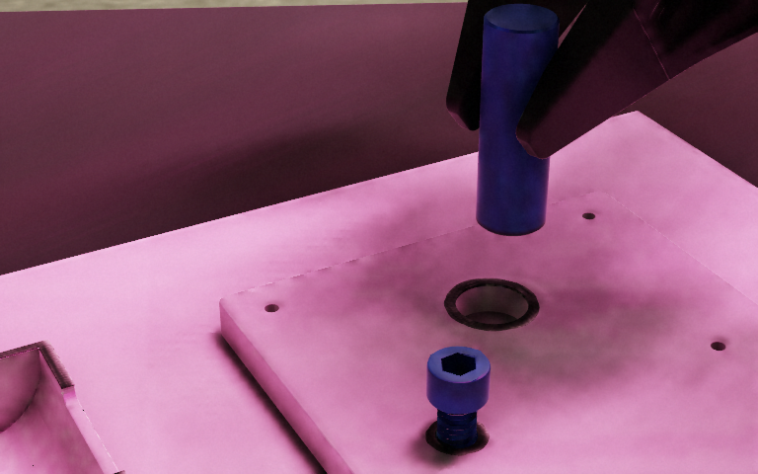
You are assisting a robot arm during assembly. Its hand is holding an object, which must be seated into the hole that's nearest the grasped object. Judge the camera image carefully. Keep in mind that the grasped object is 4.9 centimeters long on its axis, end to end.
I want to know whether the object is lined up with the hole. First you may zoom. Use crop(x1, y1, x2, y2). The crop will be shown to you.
crop(250, 4, 720, 474)
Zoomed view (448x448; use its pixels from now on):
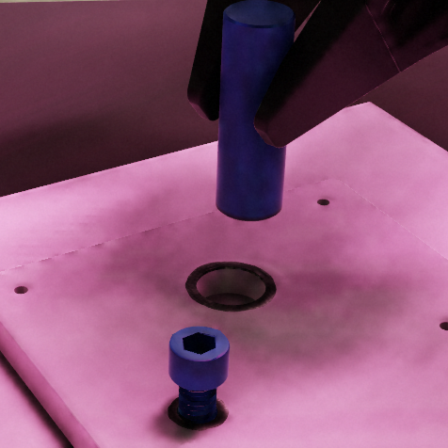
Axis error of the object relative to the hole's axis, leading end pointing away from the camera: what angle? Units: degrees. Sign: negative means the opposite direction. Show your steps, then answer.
Leading end at (248, 205)
30 mm back along its center line: (255, 92)
If it were straight, that would be at (254, 92)
The difference has a component of 0.6 px away from the camera
At about 1.9 px/mm, that's 0.6 / 1.9 = 0.3 mm
Its top leans asin(0.3 / 30) = 1° that way, so its leading end points toward the camera
So: -1
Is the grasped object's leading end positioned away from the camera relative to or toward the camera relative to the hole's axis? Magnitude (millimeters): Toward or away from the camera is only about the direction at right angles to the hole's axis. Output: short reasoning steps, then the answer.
Leading end at (248, 205), hole at (231, 285)
Gap along the axis ≈ 21.1 mm
Pushed straight in, it lands at (244, 278)
Its miss has a component of 7.3 px away from the camera
Scale that way ≈ 2.24 px/mm
Offset = 7.3 / 2.24 = 3.3 mm
So: Away, 3.3 mm
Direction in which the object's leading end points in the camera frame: [0.00, 0.86, 0.51]
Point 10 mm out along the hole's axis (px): (232, 251)
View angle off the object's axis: 60°
